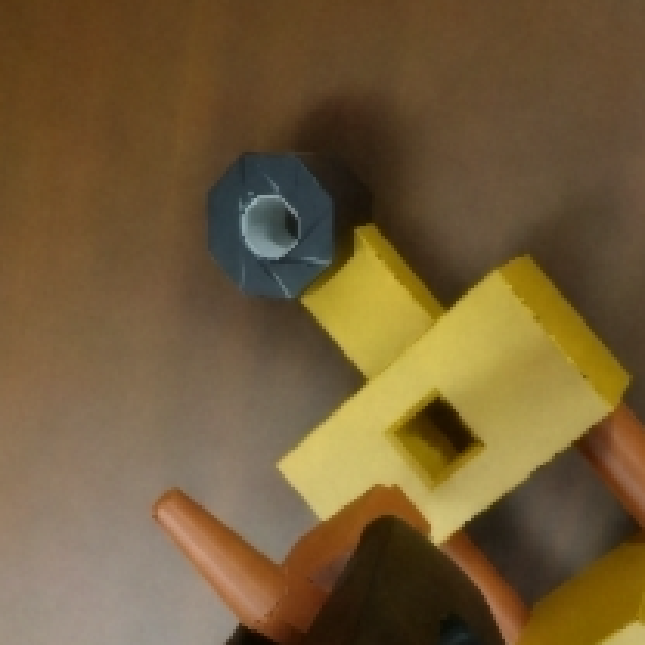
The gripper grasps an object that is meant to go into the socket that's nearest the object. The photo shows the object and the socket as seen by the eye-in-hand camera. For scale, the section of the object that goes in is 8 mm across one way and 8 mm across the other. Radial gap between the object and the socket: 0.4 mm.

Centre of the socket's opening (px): x=433, y=440
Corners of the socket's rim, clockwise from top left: x=386, y=434, x=435, y=392, x=481, y=446, x=430, y=486
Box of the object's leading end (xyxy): [361, 479, 430, 542]
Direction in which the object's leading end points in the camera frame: [0.21, -0.38, 0.90]
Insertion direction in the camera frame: [0.34, -0.29, 0.90]
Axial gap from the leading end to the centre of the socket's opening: 0.64 cm
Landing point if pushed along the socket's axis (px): x=410, y=496

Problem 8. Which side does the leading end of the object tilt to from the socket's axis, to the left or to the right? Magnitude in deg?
Can't tell exactly from this view: somewhere between 17.0 degrees left and 16.0 degrees right. A closer look or another angle would help.

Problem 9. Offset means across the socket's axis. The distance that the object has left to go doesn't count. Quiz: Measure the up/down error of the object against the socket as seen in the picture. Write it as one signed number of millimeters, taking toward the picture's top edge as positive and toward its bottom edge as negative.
-8.7 mm

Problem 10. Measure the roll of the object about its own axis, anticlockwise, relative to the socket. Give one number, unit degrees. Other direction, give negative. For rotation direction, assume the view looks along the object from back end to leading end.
-4.1

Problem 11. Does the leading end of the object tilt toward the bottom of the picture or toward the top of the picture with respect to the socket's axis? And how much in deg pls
Unclear from this view: somewhere between 10.0 degrees up and 23.0 degrees down. I'd look again from closer, or from another side.
